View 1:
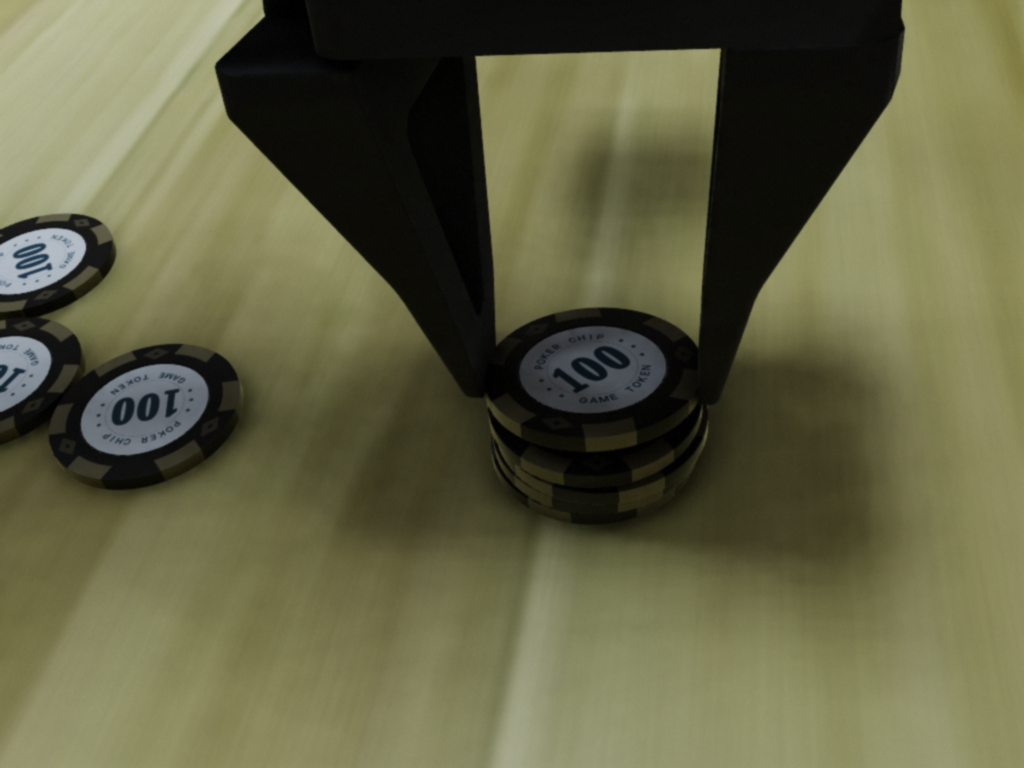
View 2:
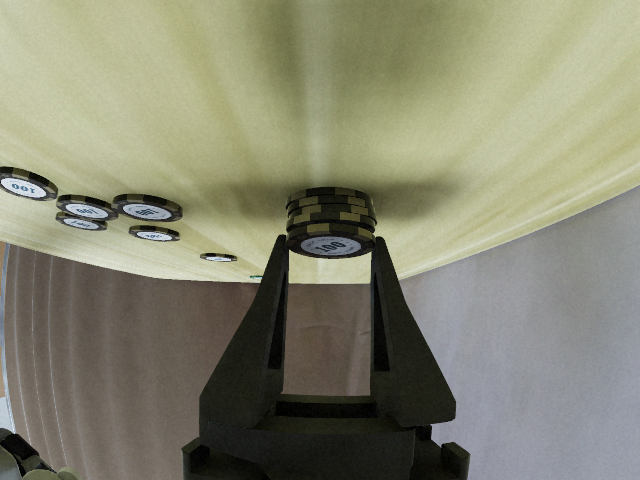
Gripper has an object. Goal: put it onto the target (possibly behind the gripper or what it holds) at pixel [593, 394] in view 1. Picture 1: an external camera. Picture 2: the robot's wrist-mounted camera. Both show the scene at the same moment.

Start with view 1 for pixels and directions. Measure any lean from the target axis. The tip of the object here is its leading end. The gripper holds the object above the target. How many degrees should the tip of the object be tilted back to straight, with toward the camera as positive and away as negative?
-7°
